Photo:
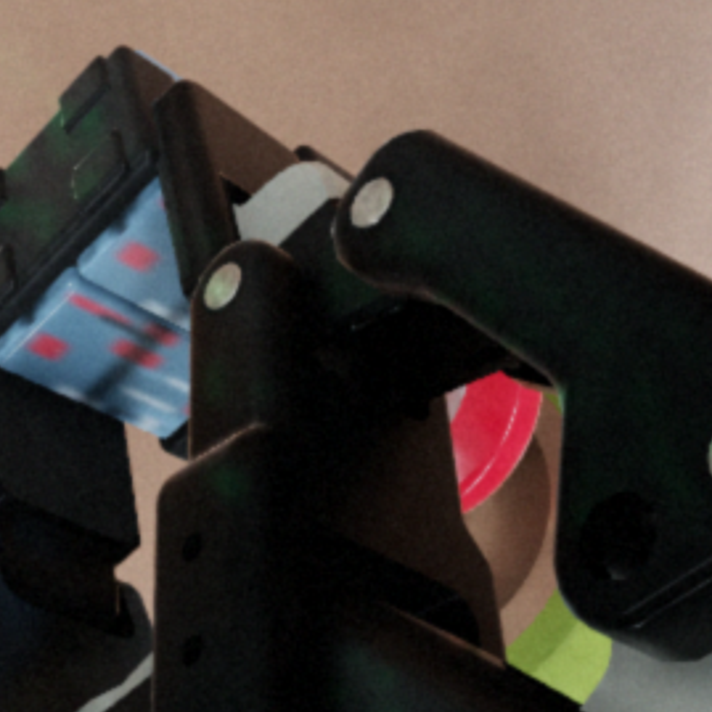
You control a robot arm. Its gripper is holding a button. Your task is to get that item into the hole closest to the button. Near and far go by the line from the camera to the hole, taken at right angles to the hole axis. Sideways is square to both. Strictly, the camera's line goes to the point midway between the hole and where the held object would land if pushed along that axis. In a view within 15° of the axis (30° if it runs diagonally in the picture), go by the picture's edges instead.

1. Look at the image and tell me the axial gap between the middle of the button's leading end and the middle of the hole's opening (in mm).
9
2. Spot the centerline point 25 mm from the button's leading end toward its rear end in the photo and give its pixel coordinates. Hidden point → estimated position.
(347, 357)
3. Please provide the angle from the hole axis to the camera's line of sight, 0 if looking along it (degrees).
38
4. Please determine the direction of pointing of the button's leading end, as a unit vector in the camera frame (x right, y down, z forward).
[0.67, 0.37, 0.64]
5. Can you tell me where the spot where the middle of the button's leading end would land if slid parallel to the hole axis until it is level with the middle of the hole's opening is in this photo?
(483, 434)
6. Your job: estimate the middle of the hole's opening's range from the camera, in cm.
22.9 cm
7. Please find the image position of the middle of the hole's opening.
(433, 515)
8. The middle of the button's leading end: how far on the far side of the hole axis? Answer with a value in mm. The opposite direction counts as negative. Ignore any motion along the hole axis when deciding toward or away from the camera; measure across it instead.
0
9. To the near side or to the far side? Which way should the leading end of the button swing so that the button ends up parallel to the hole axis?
far side
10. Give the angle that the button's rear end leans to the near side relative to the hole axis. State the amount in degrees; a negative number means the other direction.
-6
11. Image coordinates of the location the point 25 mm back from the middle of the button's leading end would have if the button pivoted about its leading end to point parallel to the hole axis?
(363, 355)
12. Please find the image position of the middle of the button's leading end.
(453, 414)
